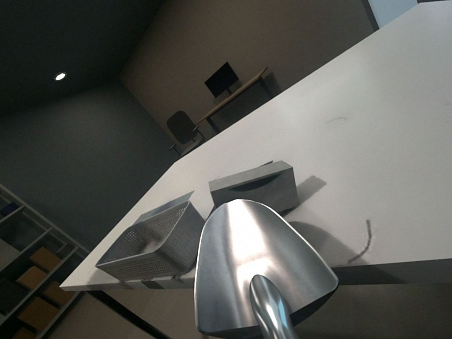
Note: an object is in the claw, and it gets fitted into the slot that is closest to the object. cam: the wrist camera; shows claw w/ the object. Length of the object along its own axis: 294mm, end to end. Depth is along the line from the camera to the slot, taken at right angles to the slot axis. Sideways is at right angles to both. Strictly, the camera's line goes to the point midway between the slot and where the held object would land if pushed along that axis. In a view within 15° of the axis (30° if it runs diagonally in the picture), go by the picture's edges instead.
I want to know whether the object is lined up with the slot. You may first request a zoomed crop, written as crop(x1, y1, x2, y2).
crop(130, 89, 380, 339)
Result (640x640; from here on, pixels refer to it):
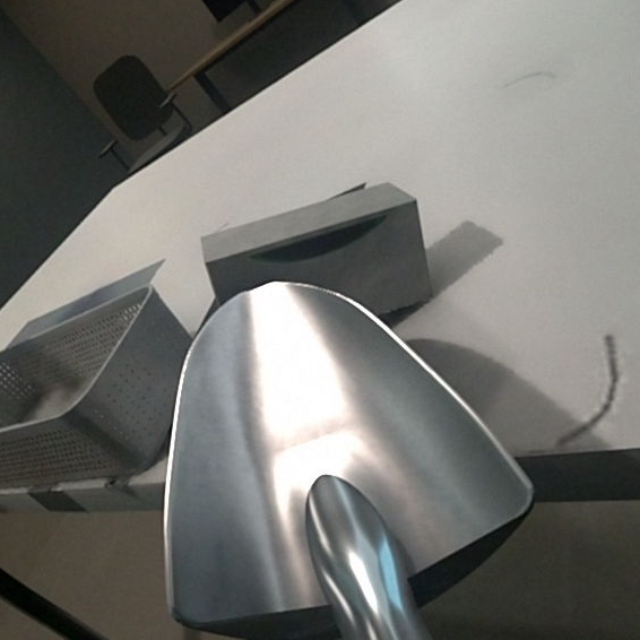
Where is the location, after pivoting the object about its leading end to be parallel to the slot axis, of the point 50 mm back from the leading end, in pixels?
[279, 352]
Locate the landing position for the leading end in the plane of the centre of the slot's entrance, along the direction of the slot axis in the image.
[251, 275]
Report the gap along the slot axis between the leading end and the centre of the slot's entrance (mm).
14 mm
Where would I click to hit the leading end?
[256, 288]
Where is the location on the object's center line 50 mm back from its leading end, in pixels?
[281, 355]
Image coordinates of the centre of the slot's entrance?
[320, 245]
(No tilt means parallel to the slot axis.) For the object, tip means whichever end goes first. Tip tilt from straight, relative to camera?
2° toward the camera.
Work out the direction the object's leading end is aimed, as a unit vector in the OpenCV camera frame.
[-0.15, -0.30, 0.94]
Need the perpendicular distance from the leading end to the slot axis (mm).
34 mm
